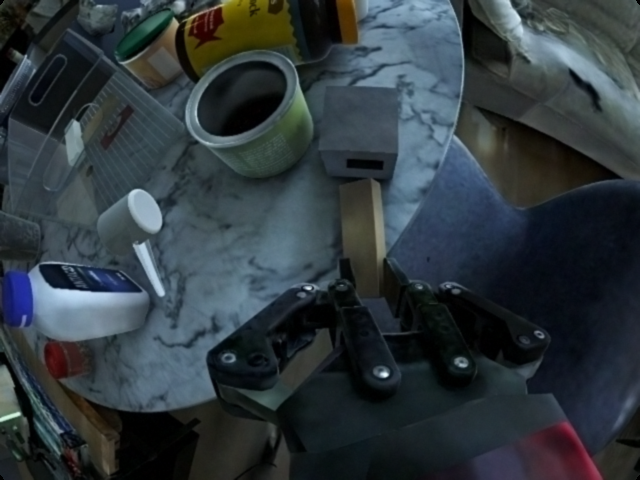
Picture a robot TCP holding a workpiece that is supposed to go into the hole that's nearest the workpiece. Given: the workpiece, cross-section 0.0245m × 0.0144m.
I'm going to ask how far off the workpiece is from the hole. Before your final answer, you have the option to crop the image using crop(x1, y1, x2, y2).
crop(230, 110, 430, 310)
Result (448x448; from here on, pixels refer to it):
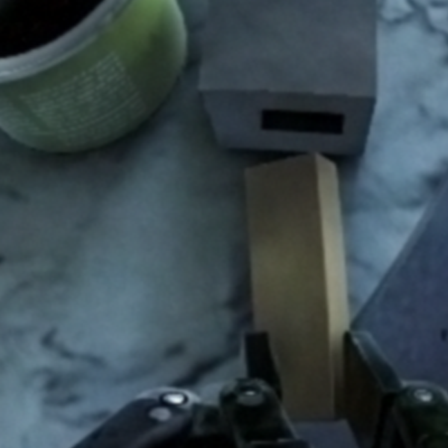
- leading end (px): [290, 165]

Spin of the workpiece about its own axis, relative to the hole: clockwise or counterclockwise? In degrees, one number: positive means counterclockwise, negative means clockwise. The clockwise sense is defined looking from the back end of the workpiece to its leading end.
27

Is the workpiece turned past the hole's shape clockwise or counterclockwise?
counterclockwise
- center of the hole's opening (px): [301, 122]
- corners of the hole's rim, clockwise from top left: [256, 108], [345, 113], [342, 134], [260, 129]

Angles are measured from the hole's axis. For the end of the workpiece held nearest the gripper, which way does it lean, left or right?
right

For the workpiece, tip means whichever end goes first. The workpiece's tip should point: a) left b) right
b
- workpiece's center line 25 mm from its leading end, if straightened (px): [284, 246]
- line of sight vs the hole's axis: 66 deg
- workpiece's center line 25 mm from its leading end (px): [296, 246]

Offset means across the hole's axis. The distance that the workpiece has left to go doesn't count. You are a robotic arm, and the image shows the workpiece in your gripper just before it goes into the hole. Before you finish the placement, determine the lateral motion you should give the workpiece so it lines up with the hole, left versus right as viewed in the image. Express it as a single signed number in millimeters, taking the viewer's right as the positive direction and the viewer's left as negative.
+3 mm

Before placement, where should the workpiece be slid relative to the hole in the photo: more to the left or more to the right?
It should be slid more to the right.
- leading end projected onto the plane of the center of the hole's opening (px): [292, 124]
